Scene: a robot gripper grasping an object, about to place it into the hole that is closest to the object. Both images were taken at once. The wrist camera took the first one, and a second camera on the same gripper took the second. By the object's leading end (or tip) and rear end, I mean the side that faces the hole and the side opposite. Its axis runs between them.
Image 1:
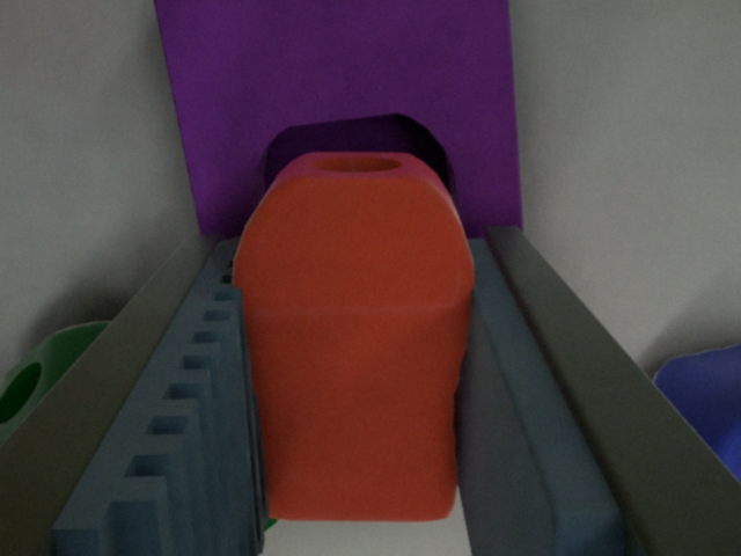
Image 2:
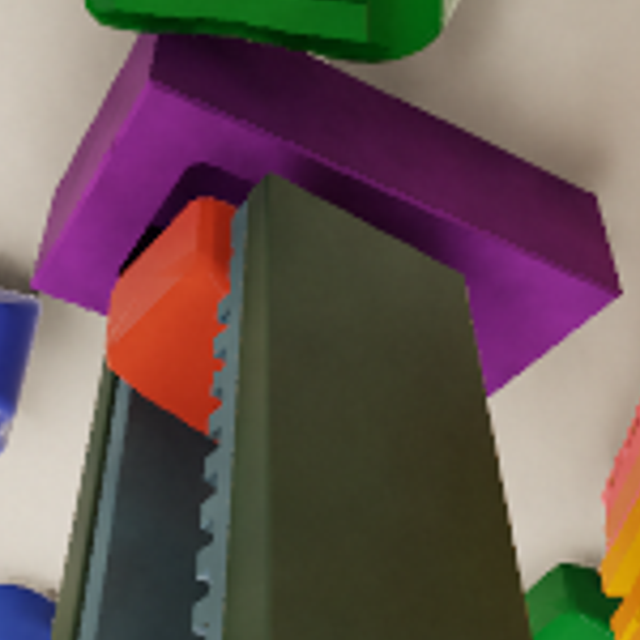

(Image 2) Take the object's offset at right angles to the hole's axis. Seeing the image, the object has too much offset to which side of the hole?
The left
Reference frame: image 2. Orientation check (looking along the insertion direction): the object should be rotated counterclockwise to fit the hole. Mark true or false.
True
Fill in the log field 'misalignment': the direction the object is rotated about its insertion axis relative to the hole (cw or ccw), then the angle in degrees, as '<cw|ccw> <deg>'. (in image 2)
cw 7
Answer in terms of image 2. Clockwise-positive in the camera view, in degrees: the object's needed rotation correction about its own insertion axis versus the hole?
-7°
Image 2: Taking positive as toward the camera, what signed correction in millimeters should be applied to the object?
-1.6 mm
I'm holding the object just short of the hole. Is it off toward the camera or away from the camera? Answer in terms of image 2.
It's off toward the camera.
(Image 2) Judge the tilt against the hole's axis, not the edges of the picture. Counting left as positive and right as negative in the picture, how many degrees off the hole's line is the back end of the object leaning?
-2°
